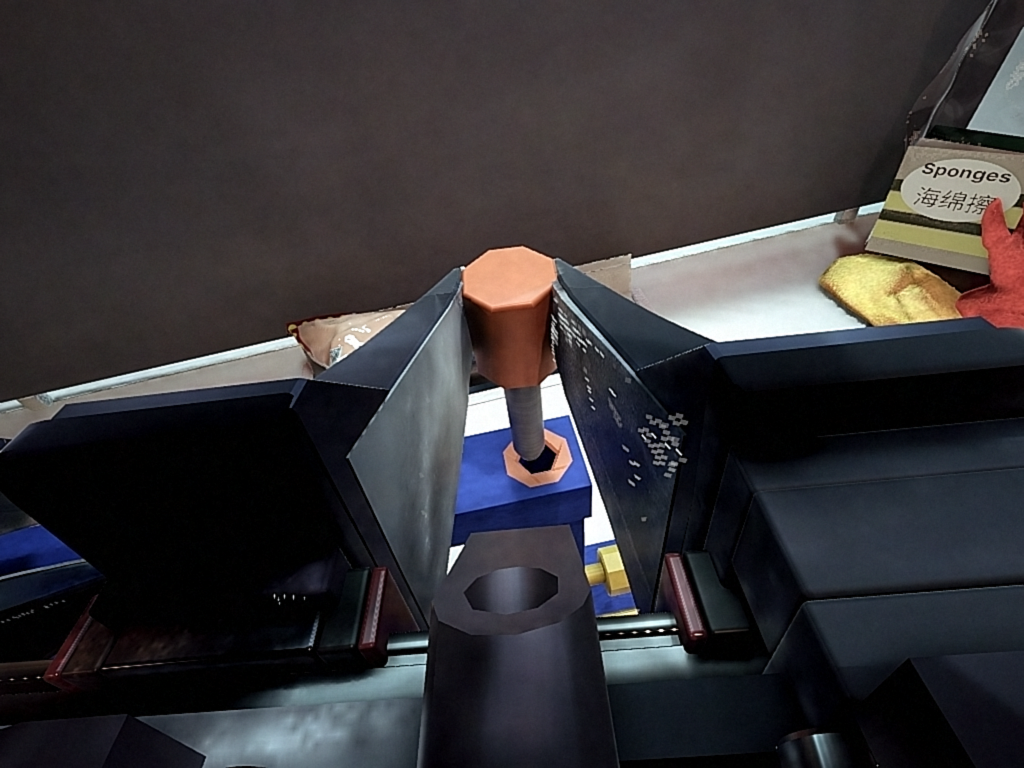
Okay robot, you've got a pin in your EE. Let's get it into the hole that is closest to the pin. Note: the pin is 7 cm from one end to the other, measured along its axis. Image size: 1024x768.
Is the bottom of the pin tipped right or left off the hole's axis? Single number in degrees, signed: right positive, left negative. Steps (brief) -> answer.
Bottom at (530, 452)
50 mm back along its center line: (516, 341)
If it were straight, that would be at (512, 334)
The difference has a component of 3.1 px right
At about 4.17 px/mm, that's 3.1 / 4.17 = 0.7 mm
Its back end leans asin(0.7 / 50) = 1° that way, so its bottom points left
Answer: -1
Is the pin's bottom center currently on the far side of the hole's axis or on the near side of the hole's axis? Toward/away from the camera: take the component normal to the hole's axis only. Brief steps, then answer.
Bottom at (530, 452), hole at (537, 456)
Gap along the axis ≈ 9.5 mm
Pushed straight in, it lands at (532, 468)
Its miss has a component of 11.2 px to the near side
Scale that way ≈ 2.53 px/mm
Offset = 11.2 / 2.53 = 4.4 mm
Answer: near side
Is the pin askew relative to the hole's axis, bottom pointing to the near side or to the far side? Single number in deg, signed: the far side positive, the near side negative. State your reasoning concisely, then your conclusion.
If it were straight, the pin would be seen about 35° from end-on
It's seen about 32° from end-on
Its back end leans 35 - 32 = 3° to the near side, so its bottom points to the far side
Answer: 3
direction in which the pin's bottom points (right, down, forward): [0.09, 0.63, 0.77]
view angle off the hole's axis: 34 deg
